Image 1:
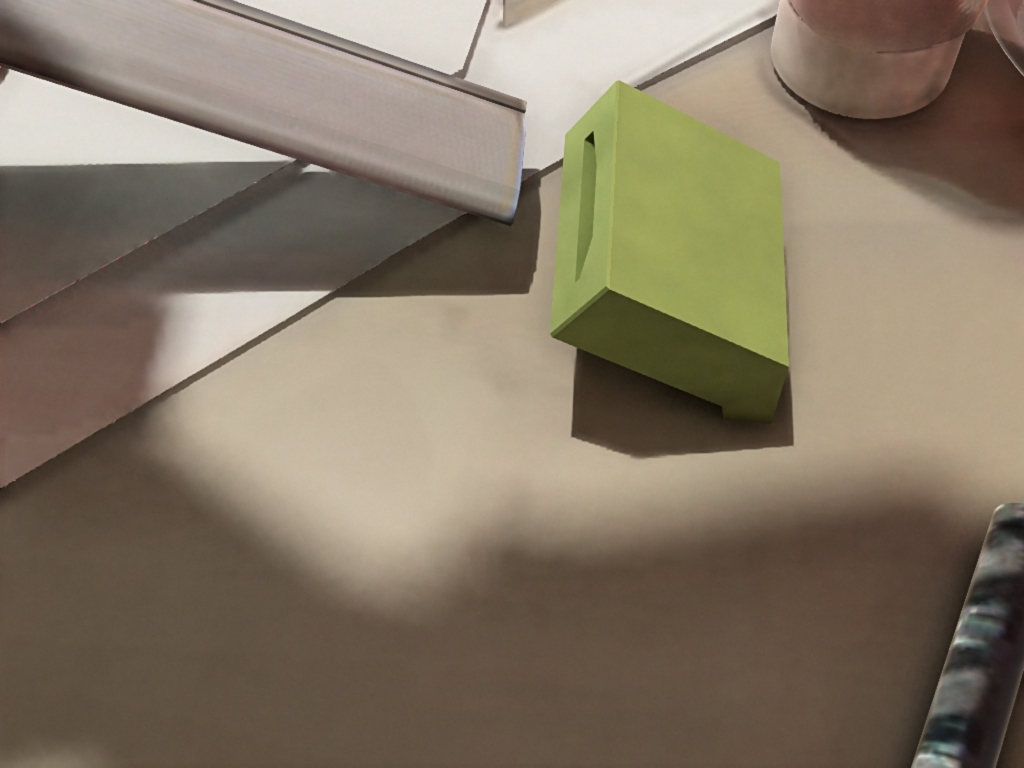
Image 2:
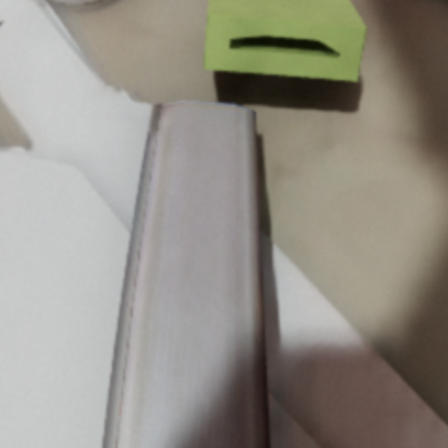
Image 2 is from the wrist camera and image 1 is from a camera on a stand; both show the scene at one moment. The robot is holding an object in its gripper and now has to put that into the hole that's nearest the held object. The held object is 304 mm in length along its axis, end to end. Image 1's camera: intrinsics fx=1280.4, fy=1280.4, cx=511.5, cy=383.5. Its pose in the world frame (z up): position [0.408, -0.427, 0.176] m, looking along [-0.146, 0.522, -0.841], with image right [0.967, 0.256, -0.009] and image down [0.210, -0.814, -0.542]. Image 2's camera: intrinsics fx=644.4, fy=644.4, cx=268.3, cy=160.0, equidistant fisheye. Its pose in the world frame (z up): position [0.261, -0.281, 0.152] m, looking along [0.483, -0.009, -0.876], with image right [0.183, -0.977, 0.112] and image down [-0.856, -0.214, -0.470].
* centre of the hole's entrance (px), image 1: (587, 201)
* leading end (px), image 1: (520, 160)
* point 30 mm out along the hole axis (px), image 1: (436, 131)
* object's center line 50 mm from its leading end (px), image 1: (270, 77)
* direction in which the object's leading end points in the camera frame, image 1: [0.93, 0.26, 0.27]
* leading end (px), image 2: (204, 106)
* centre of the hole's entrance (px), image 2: (285, 45)
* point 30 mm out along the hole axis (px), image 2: (295, 86)
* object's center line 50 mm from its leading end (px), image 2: (196, 226)
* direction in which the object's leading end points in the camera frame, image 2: [-0.04, -0.64, 0.77]
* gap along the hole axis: 3.6 mm
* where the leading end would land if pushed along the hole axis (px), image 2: (204, 101)
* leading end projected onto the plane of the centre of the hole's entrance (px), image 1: (536, 167)
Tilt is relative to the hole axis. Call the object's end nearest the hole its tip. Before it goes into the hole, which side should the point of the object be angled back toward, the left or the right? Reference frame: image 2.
It should be angled back toward the left.
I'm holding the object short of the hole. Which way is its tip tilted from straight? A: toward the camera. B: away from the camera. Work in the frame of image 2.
A
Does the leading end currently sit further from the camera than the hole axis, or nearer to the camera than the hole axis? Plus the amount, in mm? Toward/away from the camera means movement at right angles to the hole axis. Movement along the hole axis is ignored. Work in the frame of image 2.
further, 16.4 mm
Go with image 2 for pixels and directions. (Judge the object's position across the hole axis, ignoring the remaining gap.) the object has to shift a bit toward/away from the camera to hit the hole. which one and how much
toward, 16.4 mm
